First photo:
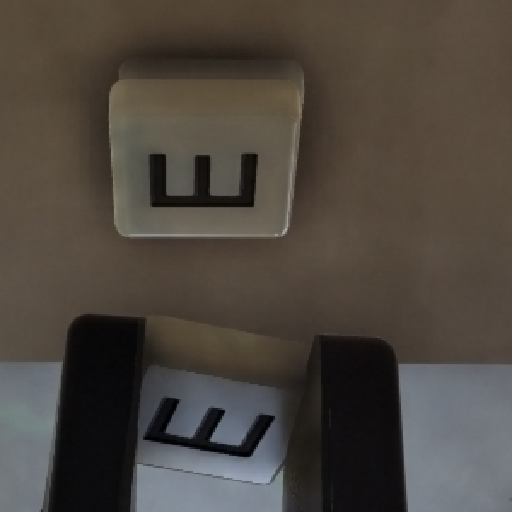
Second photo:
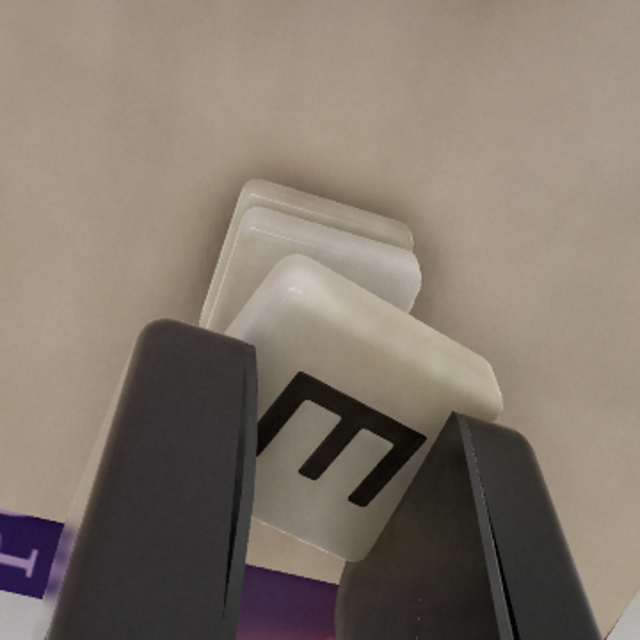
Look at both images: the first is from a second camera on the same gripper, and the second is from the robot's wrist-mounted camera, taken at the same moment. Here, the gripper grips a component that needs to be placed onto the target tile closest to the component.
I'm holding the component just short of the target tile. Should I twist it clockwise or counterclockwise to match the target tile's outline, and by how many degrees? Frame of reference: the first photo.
Counterclockwise, 16 degrees.
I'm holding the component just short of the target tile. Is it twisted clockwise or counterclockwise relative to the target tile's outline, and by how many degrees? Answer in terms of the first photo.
Clockwise, 16 degrees.
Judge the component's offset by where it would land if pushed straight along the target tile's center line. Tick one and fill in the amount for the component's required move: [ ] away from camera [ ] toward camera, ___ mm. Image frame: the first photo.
Toward camera, 7.8 mm
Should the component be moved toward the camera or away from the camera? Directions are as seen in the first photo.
toward the camera
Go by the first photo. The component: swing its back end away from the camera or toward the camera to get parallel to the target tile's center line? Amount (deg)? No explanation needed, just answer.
0 deg
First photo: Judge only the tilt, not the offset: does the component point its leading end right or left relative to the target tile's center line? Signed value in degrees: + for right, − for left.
2
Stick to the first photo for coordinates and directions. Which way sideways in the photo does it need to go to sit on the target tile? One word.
left
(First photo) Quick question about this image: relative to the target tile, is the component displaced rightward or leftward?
It's displaced rightward.
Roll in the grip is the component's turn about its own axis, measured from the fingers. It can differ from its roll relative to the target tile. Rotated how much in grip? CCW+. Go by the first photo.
-12°
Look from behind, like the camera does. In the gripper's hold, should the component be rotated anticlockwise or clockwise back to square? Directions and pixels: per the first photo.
It should be rotated anticlockwise by 12 degrees.
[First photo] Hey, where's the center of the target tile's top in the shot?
(203, 180)
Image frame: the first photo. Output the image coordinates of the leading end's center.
(213, 385)
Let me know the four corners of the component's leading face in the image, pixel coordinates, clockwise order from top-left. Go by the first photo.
(143, 309), (339, 348), (272, 450), (97, 418)
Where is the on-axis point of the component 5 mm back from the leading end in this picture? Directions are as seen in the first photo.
(212, 427)
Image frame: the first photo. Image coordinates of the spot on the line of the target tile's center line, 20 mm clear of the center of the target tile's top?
(205, 332)
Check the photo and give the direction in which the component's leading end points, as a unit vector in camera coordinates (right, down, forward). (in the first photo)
[0.03, -0.79, 0.61]
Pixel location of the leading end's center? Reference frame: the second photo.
(325, 396)
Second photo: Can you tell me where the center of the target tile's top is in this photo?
(307, 328)
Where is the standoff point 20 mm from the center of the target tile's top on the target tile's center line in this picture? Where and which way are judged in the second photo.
(304, 467)
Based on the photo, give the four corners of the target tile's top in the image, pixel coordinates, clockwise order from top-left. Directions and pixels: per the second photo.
(242, 222), (429, 277), (363, 422), (191, 378)
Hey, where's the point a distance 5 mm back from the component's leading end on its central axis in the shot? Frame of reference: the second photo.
(327, 441)
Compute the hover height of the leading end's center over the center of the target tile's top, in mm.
20.7 mm
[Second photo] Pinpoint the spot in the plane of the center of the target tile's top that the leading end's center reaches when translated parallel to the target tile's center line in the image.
(323, 264)
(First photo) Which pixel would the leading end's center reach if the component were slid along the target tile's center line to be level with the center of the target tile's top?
(210, 230)
